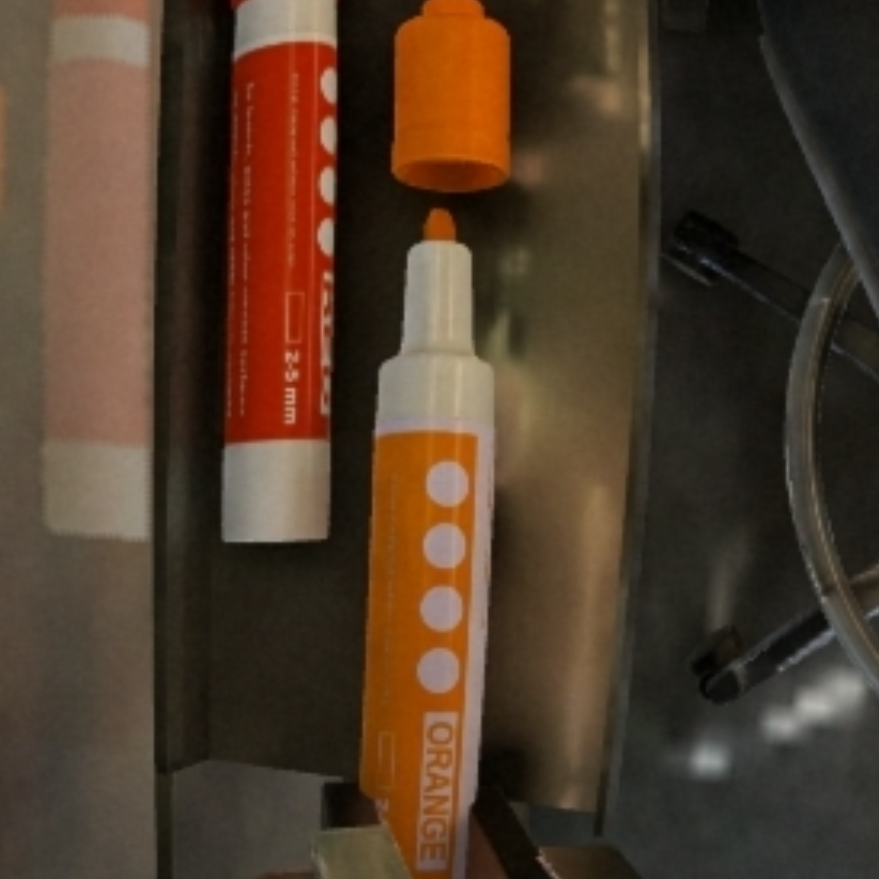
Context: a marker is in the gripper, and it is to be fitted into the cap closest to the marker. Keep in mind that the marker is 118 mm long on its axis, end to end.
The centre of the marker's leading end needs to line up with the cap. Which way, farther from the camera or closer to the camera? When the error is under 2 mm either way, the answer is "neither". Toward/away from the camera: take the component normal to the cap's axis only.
farther
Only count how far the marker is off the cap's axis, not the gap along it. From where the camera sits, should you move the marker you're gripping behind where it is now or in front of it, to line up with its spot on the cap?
Behind
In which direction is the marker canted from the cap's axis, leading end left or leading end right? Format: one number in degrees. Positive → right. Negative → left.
-1
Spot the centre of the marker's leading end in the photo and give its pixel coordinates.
(440, 211)
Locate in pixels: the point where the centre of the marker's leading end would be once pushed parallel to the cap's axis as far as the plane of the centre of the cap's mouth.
(440, 166)
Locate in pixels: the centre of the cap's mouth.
(450, 175)
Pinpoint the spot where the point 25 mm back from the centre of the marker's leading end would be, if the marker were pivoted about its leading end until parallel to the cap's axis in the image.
(437, 371)
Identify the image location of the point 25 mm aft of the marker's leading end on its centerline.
(439, 368)
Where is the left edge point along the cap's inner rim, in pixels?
(405, 174)
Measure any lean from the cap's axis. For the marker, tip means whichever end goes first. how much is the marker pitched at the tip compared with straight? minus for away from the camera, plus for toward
-6°
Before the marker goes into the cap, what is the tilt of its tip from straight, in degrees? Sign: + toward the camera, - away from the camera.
-6°
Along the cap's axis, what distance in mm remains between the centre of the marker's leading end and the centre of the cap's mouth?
7.3 mm
